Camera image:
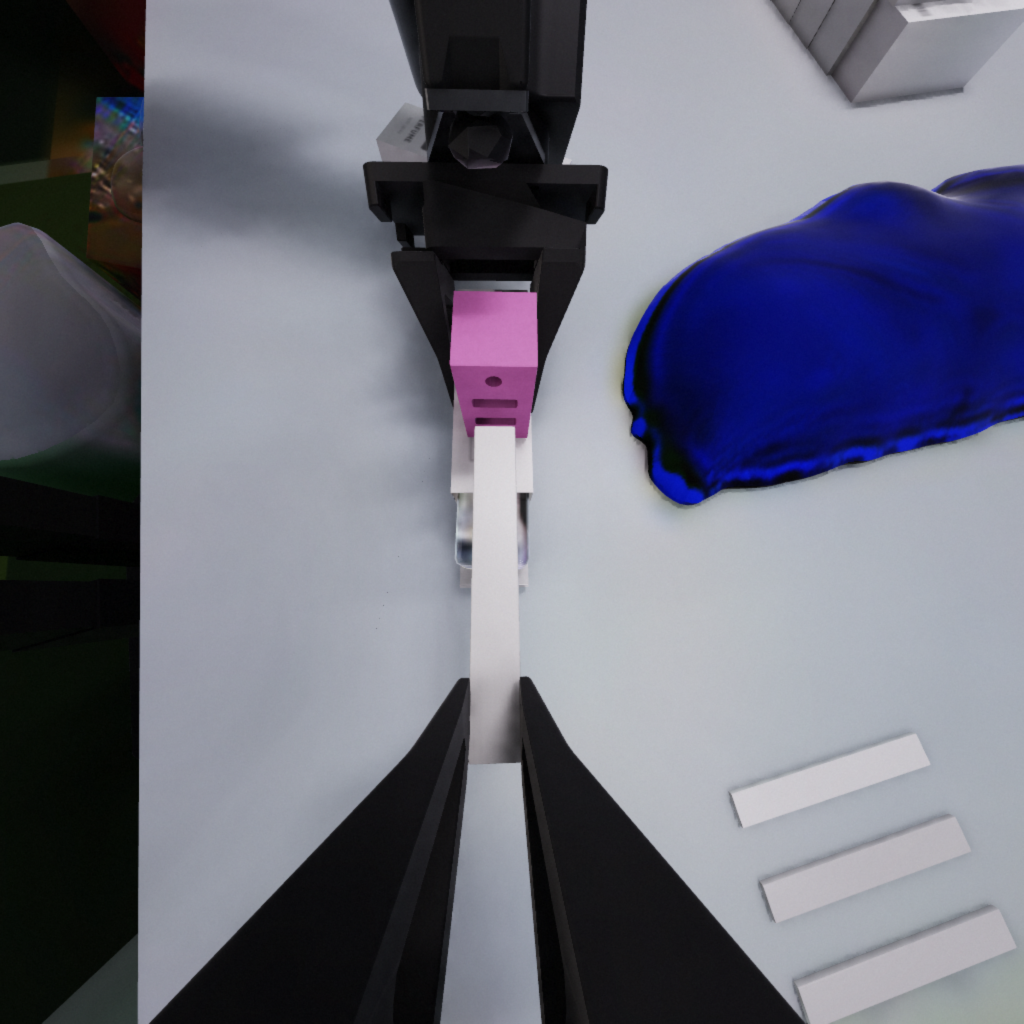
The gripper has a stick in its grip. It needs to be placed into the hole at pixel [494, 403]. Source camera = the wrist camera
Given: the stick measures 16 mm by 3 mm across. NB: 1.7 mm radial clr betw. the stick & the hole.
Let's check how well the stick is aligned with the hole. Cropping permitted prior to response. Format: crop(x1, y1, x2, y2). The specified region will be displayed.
crop(330, 290, 620, 580)
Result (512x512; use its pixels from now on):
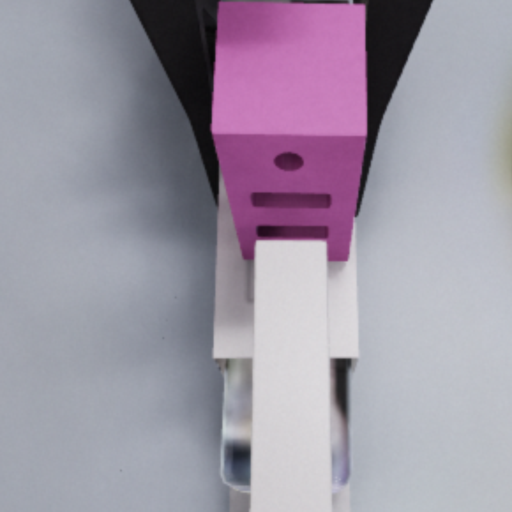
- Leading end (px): (291, 243)
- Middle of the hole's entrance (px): (291, 200)
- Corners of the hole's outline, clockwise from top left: (249, 192), (332, 193), (331, 208), (251, 207)
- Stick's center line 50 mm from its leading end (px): (291, 464)
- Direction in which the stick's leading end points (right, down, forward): [-0.02, -0.96, 0.30]
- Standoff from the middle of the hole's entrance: 14.2 mm
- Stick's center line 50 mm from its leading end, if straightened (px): (287, 466)
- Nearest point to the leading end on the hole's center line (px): (290, 254)
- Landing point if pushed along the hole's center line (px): (292, 187)
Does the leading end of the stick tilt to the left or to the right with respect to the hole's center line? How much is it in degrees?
Left, 1°
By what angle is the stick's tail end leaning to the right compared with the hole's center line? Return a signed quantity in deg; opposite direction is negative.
1
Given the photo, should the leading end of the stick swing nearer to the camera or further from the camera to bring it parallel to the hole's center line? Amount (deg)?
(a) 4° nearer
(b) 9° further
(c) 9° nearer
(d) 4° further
a
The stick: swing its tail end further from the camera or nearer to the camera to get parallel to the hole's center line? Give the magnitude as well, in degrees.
Further, 4°
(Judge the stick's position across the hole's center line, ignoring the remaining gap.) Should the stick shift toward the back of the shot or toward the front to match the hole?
Toward the back
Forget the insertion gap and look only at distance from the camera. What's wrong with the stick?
Too close to the camera.
